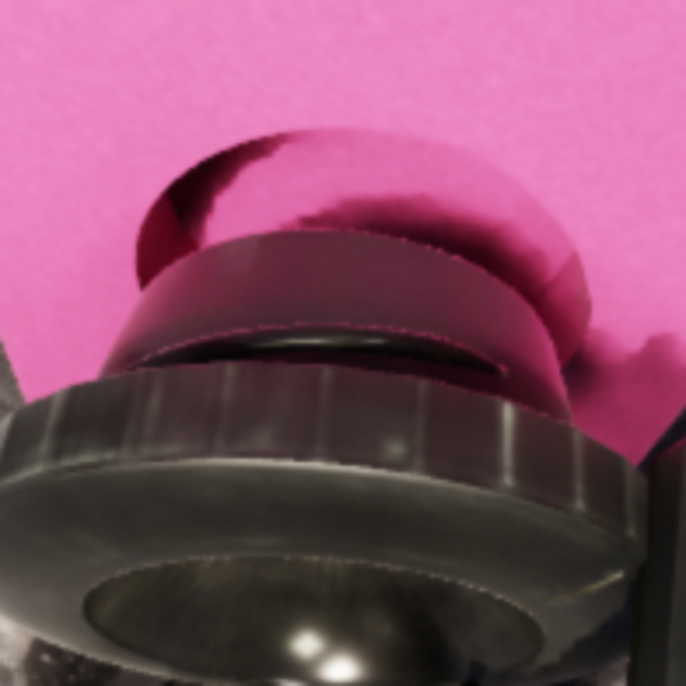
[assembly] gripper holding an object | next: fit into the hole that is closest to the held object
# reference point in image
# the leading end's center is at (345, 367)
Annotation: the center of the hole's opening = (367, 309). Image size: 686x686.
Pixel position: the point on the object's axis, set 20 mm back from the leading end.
(333, 484)

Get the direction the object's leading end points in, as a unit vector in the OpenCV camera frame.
[0.04, -0.87, 0.50]

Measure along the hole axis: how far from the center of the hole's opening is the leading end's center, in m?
0.013 m

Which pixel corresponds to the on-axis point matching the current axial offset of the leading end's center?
(360, 375)

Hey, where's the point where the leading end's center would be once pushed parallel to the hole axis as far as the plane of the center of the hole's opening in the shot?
(352, 300)

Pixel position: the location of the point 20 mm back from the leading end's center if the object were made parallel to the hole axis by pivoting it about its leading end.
(332, 482)

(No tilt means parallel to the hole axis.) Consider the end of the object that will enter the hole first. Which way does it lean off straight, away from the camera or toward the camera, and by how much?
Toward the camera, 1.8°

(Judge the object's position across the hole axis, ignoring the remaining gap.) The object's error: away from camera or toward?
Toward the camera.

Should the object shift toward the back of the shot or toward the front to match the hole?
Toward the back

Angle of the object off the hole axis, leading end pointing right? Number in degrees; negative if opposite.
-0.3

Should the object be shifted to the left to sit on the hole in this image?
No
